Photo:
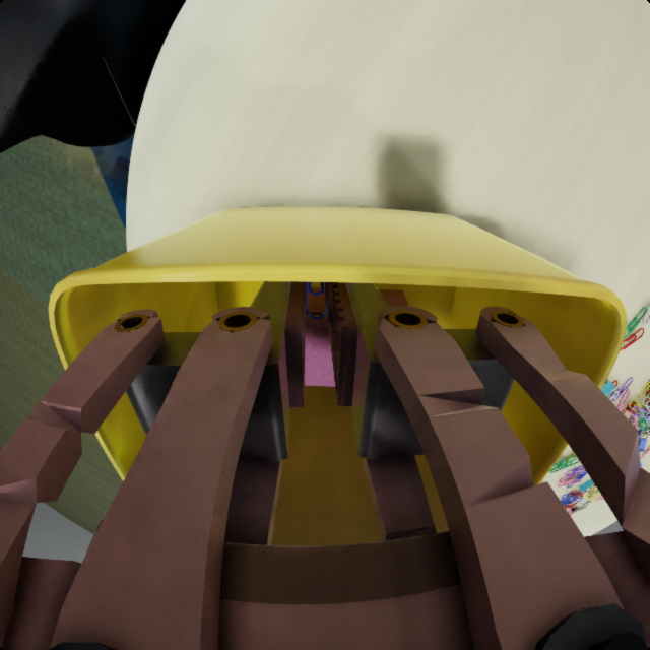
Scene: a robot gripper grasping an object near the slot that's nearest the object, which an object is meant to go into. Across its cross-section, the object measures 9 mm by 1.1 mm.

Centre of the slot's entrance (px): (316,313)
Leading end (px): (316,319)
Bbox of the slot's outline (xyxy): [303, 311, 330, 315]
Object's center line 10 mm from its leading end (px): (315,294)
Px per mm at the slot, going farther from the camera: 1.1
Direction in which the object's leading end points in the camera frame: [-0.01, 0.88, 0.47]
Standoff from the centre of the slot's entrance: 0.13 cm
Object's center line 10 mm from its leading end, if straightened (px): (315,294)
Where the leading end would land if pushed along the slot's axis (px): (316,322)
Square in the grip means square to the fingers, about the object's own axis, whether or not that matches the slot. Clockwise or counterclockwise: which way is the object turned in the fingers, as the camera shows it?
clockwise
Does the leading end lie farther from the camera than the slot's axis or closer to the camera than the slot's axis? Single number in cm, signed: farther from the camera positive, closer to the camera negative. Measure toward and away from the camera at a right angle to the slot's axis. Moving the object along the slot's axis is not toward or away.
-0.73
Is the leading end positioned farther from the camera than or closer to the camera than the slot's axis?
Closer
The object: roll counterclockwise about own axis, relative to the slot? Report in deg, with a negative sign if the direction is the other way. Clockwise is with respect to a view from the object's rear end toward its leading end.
-16
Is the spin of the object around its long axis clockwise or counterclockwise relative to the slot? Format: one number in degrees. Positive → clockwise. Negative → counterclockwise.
16
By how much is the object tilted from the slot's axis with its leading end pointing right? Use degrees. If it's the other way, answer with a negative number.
0
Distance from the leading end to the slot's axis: 0.73 cm
